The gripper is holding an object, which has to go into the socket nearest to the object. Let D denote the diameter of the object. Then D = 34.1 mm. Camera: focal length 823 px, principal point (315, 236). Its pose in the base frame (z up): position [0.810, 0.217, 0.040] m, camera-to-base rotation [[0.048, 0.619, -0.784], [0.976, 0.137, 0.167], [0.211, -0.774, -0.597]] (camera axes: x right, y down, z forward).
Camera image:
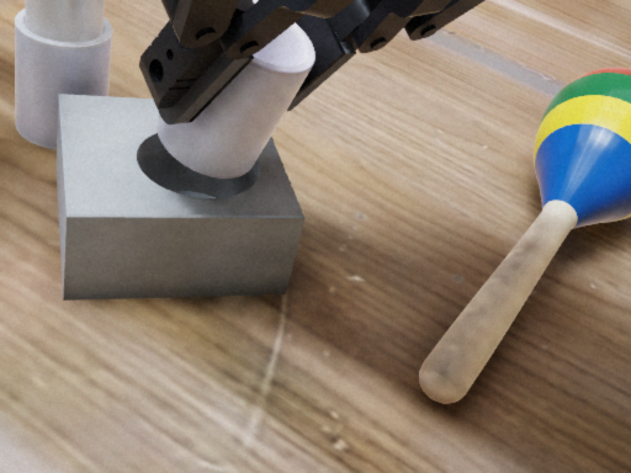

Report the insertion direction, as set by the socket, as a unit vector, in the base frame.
[0.00, 0.00, -1.00]
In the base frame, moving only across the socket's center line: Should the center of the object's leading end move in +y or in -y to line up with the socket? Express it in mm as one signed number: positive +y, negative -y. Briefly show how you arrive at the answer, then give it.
Move right ≈ -1.2 mm, along [0.02, 1.00, 0.00]
Move away from the camera ≈ -1.8 mm, along [-1.00, 0.02, 0.00]
y: -1.2 × 1.0 + -1.8 × 0.02 = -1.2 mm
So: -1.2
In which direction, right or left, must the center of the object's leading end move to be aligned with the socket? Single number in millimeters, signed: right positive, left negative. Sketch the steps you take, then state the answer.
Bottom at (206, 140), socket at (199, 161)
Gap along the axis ≈ 7.2 mm
Pushed straight in, it lands at (203, 159)
Its miss has a component of 3.9 px right
Scale that way ≈ 3.12 px/mm
Offset = 3.9 / 3.12 = 1.2 mm
So: -1.2
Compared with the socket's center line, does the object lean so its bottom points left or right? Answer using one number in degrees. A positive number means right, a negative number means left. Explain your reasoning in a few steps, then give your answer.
Bottom at (206, 140)
20 mm back along its center line: (230, 93)
If it were straight, that would be at (215, 84)
The difference has a component of 17.1 px right
At about 3.31 px/mm, that's 17.1 / 3.31 = 5.2 mm
Its top leans asin(5.2 / 20) = 15° that way, so its bottom points left
So: -15
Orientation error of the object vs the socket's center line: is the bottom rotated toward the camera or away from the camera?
away
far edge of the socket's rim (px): (204, 130)
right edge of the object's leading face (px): (254, 159)
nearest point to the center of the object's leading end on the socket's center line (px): (202, 142)
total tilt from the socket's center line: 16°
